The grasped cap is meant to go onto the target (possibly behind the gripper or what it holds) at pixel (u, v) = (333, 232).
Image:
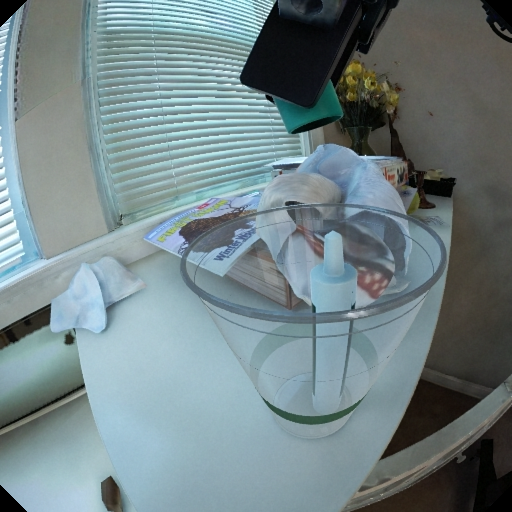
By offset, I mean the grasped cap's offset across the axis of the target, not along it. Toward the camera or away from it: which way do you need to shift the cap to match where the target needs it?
Away

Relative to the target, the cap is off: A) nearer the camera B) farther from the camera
A

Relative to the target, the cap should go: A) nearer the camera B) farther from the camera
B

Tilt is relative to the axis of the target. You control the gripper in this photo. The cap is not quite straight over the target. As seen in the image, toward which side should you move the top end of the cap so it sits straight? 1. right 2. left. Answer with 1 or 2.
1

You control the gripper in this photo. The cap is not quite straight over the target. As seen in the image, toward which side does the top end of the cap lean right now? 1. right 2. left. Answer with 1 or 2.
2

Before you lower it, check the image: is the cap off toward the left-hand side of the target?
Yes

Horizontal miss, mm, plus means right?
-2.7 mm

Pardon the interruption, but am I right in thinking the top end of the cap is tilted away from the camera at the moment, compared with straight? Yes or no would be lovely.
Yes

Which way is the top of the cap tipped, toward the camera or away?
away

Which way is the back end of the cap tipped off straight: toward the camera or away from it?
The back end is tipped away from the camera.
